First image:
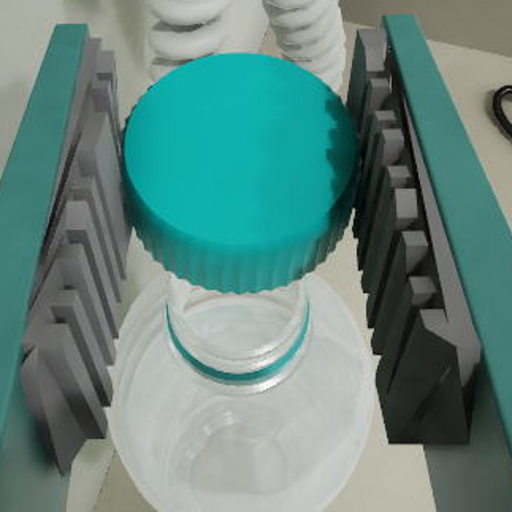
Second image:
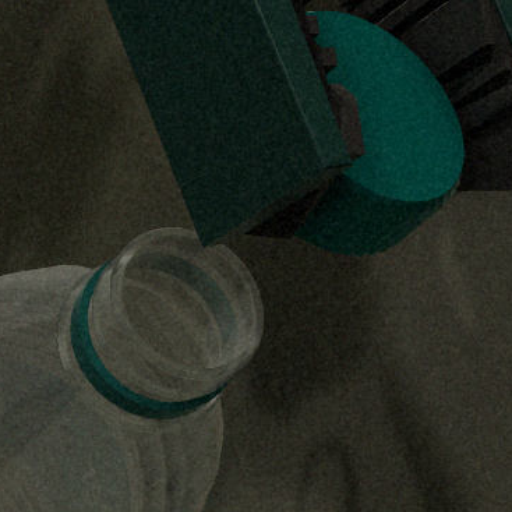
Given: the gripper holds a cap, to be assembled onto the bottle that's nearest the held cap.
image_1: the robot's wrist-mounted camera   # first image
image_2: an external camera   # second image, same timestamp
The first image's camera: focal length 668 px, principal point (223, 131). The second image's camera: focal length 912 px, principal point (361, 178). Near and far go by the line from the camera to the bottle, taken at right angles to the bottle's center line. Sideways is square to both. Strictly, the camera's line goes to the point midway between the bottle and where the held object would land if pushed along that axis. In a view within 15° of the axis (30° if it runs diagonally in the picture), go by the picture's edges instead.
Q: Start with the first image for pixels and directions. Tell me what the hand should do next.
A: Move the cap 1 mm to the left and 2 mm away from the viewer. Then guide it straight on.
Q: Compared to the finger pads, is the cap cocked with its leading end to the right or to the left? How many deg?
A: 0°
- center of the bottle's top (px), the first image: (237, 286)
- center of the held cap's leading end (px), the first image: (239, 186)
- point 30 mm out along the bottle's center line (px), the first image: (236, 215)
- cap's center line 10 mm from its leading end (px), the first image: (239, 147)
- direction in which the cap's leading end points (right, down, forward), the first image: [0.02, 0.57, 0.82]
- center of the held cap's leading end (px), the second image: (324, 151)
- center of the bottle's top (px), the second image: (193, 298)
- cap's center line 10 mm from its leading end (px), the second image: (366, 110)
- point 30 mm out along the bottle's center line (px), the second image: (286, 207)
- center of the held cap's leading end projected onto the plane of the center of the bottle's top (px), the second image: (186, 289)
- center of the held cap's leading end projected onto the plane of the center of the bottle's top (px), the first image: (240, 295)
